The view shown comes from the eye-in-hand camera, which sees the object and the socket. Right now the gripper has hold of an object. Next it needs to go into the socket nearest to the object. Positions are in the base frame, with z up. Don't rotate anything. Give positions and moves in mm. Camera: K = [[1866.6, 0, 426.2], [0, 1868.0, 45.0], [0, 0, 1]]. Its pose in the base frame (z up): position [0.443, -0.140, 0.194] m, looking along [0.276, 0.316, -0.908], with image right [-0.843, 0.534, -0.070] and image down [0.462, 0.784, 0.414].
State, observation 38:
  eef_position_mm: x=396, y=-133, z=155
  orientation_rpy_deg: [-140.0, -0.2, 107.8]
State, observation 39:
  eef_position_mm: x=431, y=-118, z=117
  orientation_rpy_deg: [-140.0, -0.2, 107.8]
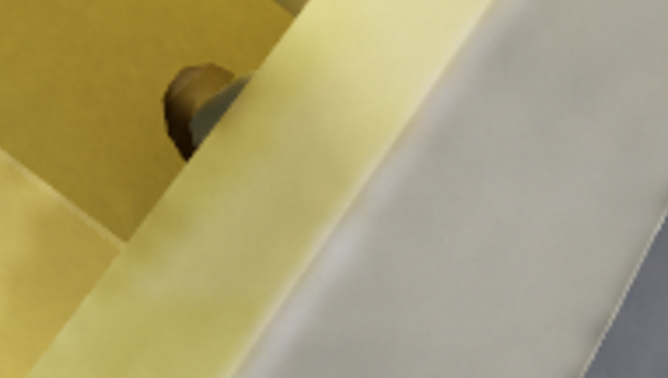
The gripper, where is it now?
x=431, y=-118, z=117
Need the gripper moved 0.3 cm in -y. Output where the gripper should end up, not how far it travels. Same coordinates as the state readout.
x=431, y=-121, z=117
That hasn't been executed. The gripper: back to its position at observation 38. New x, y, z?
x=396, y=-133, z=155
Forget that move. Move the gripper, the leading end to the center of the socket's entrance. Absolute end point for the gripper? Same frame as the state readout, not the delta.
x=432, y=-119, z=113
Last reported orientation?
[-140.0, -0.2, 107.8]
